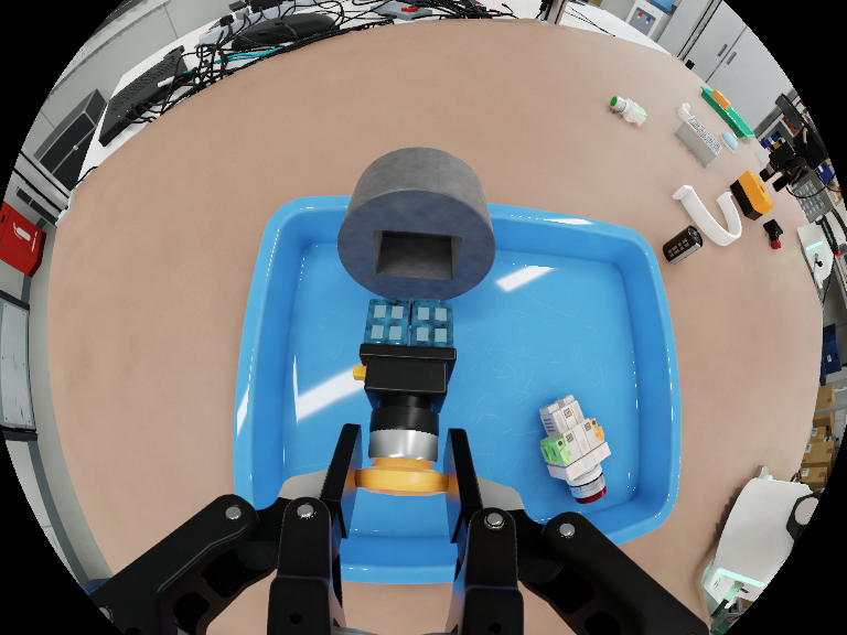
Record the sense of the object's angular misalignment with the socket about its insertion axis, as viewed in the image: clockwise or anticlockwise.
anticlockwise

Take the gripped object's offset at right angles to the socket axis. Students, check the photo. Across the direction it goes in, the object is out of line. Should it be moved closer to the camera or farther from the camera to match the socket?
Closer

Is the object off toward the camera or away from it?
away

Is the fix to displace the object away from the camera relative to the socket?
No

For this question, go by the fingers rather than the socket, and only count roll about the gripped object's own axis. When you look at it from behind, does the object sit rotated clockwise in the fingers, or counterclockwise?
counterclockwise

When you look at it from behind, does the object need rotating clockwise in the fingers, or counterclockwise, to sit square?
clockwise
